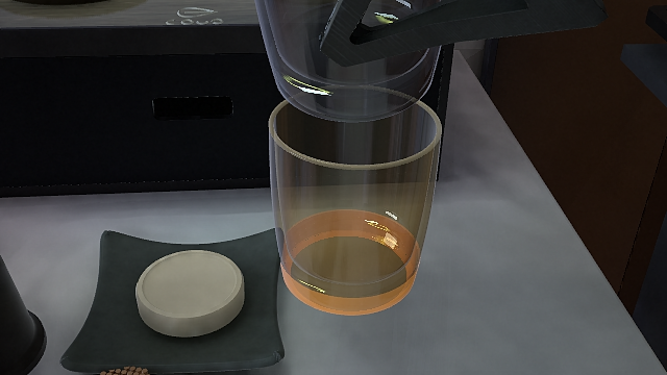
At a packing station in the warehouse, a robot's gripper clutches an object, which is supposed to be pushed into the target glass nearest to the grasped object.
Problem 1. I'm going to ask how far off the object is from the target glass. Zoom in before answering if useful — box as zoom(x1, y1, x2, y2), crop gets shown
zoom(220, 0, 580, 360)
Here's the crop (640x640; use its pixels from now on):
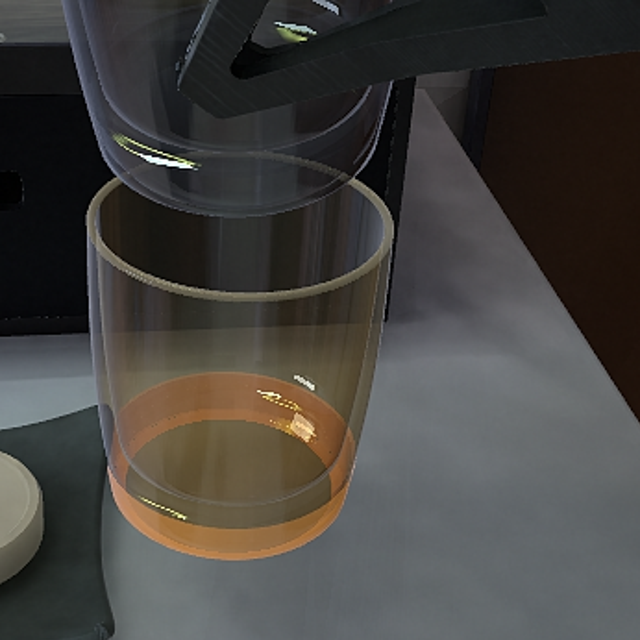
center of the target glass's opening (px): (240, 215)
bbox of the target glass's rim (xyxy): [95, 152, 383, 291]
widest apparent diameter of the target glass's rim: 288 px
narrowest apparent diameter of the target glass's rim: 139 px
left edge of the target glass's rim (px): (95, 209)
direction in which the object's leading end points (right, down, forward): [0.03, 0.69, 0.72]
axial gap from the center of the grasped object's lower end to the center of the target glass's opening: 23.2 mm
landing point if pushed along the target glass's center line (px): (233, 221)
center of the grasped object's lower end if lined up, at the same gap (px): (244, 124)
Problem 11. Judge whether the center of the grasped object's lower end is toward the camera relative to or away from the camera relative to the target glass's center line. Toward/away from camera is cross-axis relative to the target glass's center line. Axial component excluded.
toward
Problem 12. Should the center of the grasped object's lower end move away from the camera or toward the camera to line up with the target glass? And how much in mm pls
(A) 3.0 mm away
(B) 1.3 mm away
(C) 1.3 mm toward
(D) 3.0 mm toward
A
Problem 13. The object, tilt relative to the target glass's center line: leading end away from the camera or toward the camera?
away
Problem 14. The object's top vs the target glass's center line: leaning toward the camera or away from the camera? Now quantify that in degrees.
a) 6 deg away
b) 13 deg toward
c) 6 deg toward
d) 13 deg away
b
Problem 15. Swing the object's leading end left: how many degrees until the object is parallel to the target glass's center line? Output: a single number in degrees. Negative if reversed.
3
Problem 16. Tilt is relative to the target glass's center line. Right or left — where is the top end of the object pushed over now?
It is pushed over to the left.
